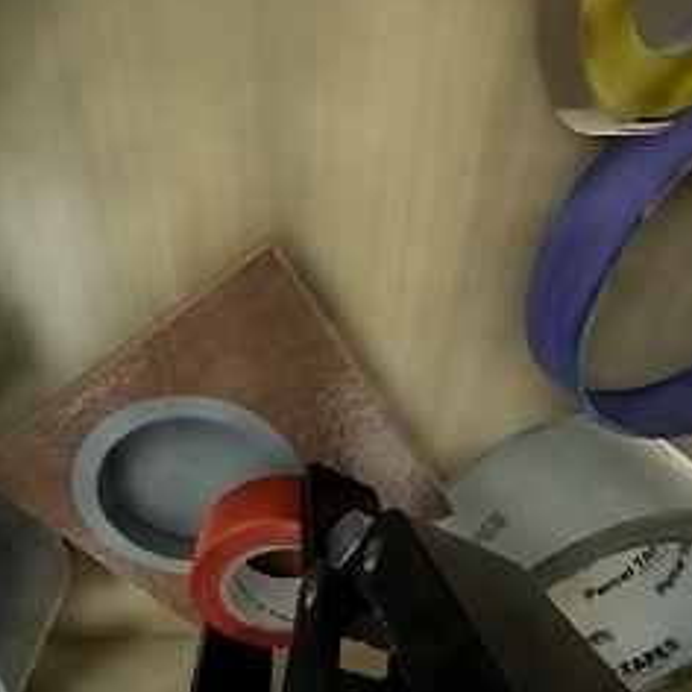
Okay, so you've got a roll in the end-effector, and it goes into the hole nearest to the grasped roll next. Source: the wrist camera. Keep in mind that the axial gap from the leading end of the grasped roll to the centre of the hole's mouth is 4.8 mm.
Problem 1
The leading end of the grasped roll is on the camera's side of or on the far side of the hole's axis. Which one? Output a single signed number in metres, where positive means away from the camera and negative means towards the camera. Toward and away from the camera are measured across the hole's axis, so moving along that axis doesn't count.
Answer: 0.0137
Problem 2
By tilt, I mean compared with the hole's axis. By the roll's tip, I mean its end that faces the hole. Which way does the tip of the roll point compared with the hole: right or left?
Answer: Right
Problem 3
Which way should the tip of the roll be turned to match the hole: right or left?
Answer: Left
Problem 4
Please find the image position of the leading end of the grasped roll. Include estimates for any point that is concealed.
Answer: (287, 542)
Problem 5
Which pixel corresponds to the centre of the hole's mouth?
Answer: (194, 496)
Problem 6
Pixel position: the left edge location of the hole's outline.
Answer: (96, 494)
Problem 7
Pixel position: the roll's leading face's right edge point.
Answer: (371, 547)
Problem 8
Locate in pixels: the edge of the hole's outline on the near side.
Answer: (191, 416)
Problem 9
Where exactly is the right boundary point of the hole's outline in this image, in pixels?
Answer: (286, 498)
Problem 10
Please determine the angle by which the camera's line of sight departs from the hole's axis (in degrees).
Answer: 40°
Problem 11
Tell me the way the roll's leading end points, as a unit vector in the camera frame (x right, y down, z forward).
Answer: [-0.03, -0.53, 0.85]
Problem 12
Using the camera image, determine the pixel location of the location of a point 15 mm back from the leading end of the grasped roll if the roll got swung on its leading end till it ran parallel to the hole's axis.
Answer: (290, 580)
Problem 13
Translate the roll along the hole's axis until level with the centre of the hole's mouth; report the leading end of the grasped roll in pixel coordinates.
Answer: (286, 531)
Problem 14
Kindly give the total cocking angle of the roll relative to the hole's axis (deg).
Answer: 4°
